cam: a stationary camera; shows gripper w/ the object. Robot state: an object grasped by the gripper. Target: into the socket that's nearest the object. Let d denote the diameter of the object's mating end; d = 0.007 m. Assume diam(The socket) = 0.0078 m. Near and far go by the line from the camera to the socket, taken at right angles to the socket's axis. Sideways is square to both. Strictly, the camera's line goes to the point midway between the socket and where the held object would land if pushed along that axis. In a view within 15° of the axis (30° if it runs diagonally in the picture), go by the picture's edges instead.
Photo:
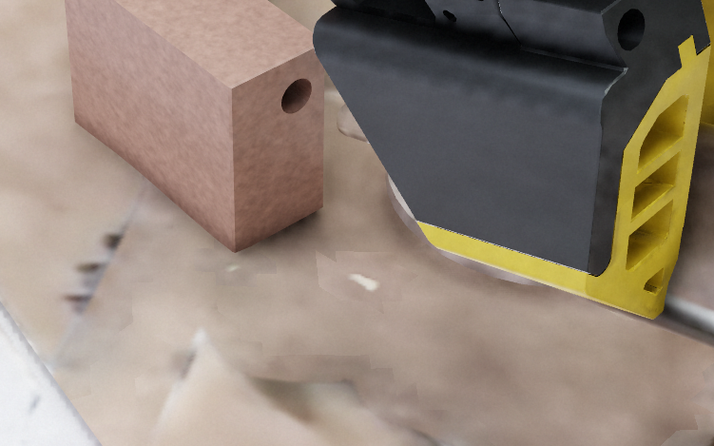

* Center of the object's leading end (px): [348, 118]
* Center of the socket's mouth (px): [296, 96]
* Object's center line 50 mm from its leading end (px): [543, 180]
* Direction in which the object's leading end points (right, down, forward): [-0.70, -0.26, 0.66]
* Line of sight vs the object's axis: 47.6 degrees
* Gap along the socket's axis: 7.1 mm
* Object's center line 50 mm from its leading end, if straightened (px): [526, 249]
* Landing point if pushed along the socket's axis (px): [324, 100]

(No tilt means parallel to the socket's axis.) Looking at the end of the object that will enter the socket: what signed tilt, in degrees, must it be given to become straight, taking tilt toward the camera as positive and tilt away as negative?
8.0°

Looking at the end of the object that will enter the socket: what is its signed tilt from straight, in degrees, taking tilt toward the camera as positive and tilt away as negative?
-8.0°

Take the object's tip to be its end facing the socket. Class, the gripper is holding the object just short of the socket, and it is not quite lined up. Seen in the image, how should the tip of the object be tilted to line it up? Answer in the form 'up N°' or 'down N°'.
up 13.6°

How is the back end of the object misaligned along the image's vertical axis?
Tilted up

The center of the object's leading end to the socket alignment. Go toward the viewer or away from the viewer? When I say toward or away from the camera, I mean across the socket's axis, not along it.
Toward

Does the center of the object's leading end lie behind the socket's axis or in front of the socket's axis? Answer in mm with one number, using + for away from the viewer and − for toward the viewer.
+8.2
